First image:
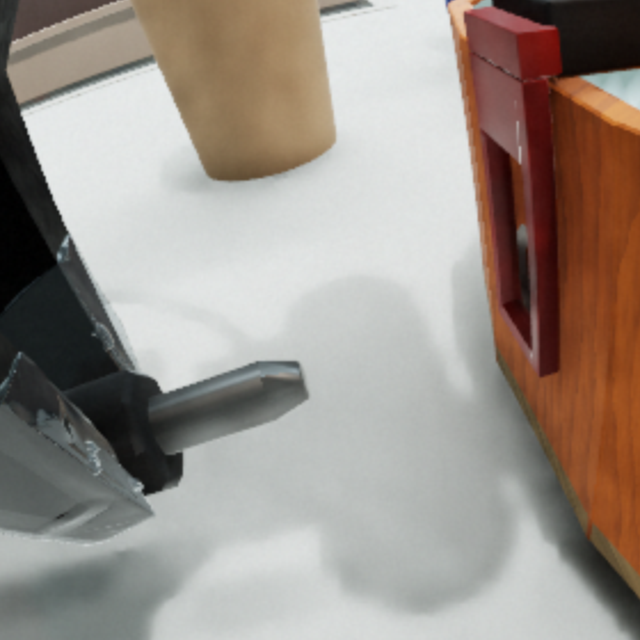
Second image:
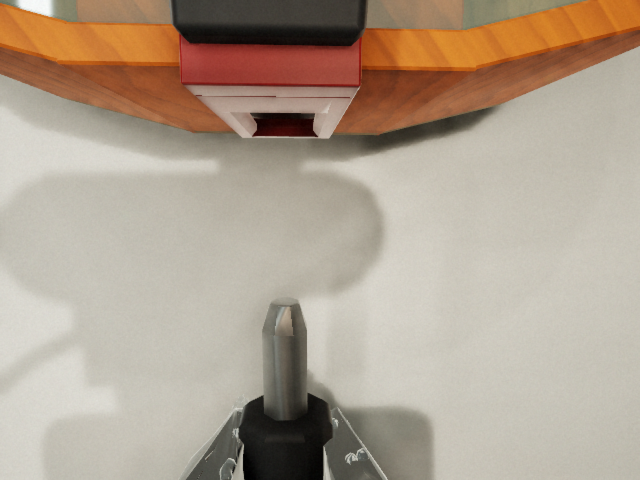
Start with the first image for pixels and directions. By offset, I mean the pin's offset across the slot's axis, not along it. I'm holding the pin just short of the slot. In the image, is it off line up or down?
down
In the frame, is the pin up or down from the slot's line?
It's down from the line in the frame.
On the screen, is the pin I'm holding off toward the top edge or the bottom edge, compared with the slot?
bottom
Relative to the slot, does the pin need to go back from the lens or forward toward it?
Forward toward the lens, 7.5 mm.
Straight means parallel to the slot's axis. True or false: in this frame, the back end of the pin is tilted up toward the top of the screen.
False
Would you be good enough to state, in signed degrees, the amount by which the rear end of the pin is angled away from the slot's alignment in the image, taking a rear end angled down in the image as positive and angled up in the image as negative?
+3°
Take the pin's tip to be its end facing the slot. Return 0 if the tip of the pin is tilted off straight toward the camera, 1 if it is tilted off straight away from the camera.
0
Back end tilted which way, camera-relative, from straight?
Away from the camera.
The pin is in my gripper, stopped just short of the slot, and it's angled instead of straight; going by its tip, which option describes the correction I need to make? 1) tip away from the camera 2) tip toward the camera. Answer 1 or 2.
1
